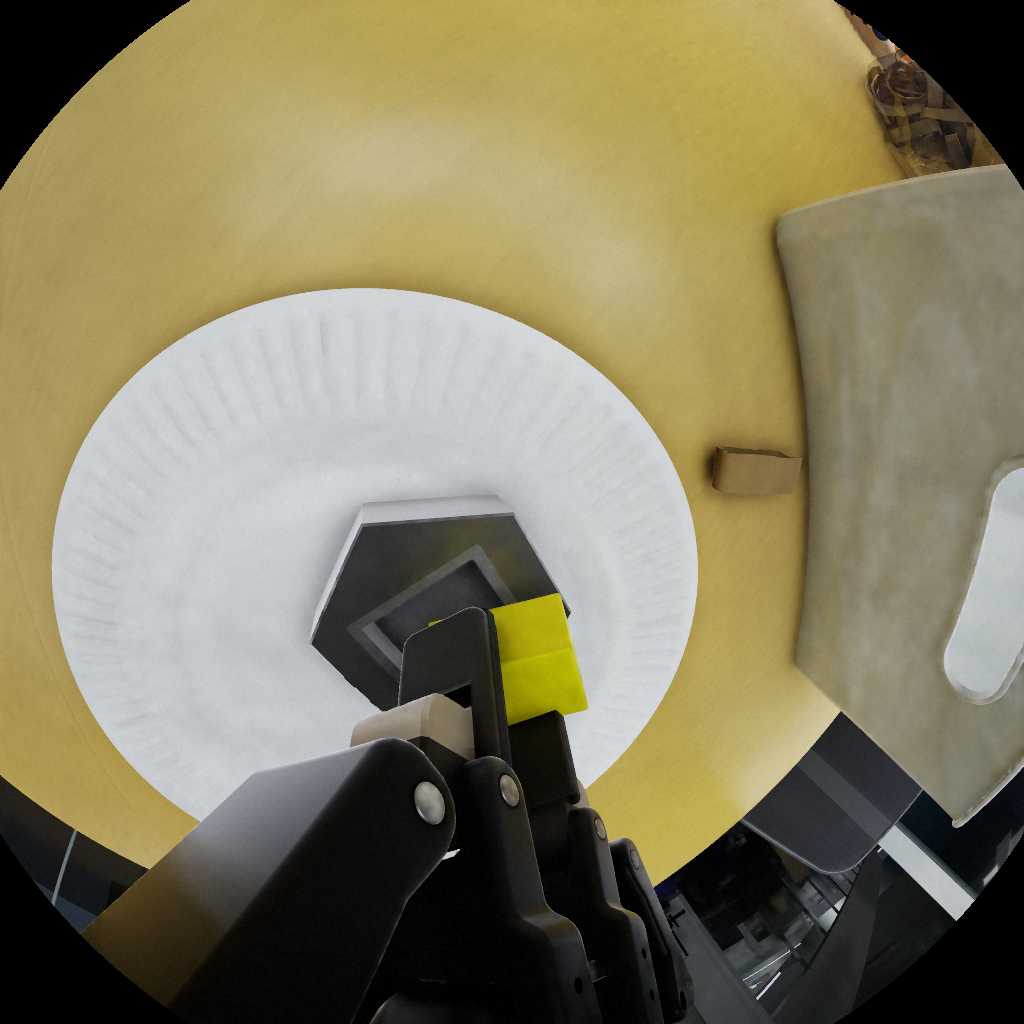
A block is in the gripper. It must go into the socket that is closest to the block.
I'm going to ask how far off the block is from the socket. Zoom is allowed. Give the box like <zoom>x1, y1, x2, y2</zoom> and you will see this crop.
<zoom>280, 460, 700, 880</zoom>
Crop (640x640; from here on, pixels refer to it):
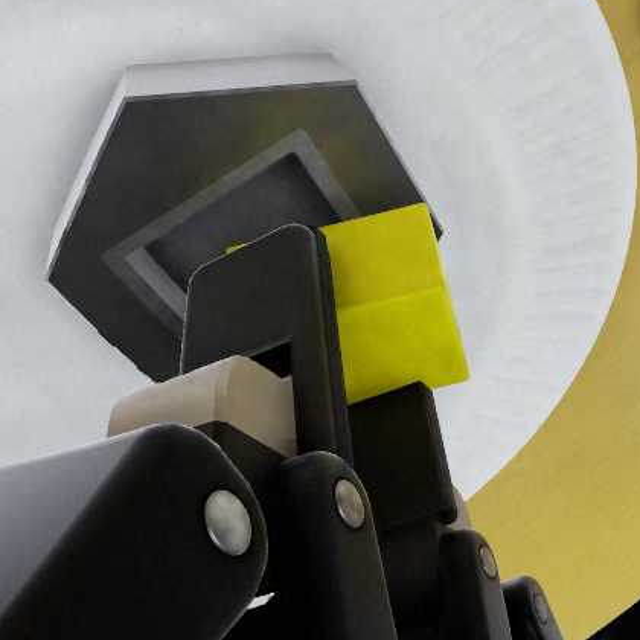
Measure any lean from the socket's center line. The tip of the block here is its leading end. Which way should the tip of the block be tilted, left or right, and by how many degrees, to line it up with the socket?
Left, 16 degrees
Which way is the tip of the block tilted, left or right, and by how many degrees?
Right, 16 degrees
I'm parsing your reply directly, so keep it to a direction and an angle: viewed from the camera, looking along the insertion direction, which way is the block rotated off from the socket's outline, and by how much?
clockwise 11°
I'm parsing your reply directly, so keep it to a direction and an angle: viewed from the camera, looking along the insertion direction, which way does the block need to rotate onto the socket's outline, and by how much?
counterclockwise 11°
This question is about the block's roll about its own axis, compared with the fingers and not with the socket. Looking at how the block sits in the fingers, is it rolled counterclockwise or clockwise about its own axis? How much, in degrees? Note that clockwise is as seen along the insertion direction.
Clockwise, 15 degrees
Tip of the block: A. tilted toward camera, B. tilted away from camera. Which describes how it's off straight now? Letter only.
A
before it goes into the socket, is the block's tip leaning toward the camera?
yes
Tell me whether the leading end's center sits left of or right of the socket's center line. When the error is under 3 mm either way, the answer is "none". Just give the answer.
Right
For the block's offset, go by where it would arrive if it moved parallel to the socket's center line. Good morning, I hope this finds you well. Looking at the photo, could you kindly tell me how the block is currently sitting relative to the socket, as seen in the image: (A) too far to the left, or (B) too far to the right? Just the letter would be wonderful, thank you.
B
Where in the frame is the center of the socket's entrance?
(252, 262)
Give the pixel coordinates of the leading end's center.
(345, 277)
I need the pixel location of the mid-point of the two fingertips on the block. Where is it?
(309, 306)
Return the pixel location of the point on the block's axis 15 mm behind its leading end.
(351, 351)
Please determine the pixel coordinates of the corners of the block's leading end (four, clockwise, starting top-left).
(225, 246), (425, 199), (453, 300), (281, 337)
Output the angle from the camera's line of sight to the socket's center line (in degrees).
35 degrees
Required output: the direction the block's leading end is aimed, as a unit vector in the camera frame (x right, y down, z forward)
[-0.06, -0.52, 0.85]
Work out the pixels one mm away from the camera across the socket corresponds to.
4.6
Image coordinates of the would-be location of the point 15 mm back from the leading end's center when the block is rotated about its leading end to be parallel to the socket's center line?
(375, 333)
